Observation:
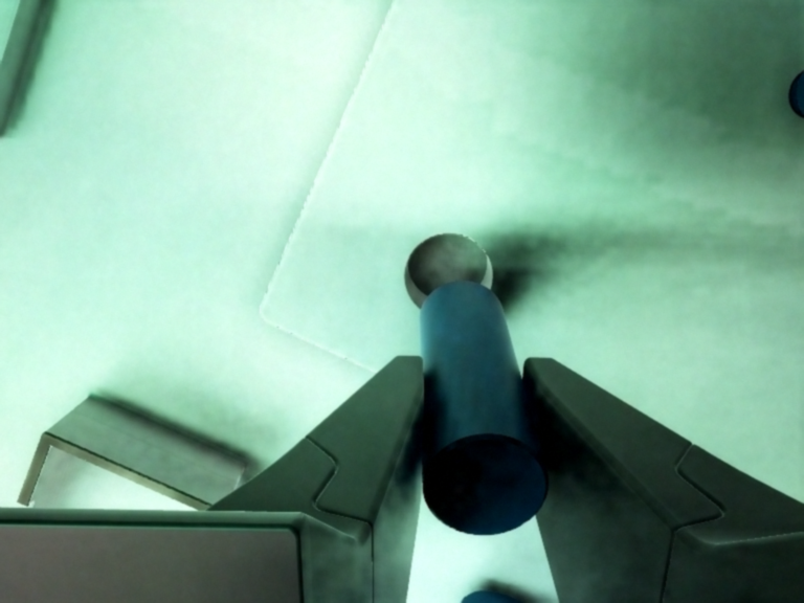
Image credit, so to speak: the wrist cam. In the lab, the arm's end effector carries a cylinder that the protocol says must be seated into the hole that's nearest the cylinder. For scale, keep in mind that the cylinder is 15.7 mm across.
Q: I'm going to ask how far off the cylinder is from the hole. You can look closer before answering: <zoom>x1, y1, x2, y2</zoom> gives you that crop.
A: <zoom>290, 140, 700, 550</zoom>
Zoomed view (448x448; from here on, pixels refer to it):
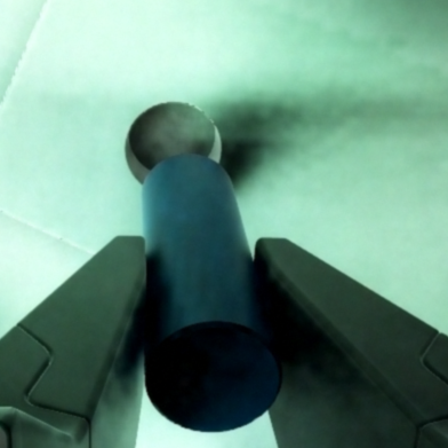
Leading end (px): (187, 195)
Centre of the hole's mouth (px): (173, 149)
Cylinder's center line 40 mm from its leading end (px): (207, 334)
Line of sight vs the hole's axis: 12.4 degrees
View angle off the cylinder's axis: 25.8 degrees
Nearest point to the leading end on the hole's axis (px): (173, 158)
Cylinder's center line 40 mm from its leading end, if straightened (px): (198, 284)
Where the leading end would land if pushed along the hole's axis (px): (185, 184)

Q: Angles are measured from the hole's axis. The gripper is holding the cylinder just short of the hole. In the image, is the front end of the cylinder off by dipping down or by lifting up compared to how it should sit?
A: up

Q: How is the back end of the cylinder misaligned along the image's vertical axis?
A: Tilted down

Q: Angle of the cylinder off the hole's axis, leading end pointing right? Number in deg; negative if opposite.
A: -1.8

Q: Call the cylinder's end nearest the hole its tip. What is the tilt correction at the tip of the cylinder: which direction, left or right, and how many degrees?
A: Right, 1.8°

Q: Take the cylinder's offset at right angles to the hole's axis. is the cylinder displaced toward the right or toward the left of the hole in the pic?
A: toward the right

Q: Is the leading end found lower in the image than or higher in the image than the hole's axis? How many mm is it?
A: Lower, 6.4 mm
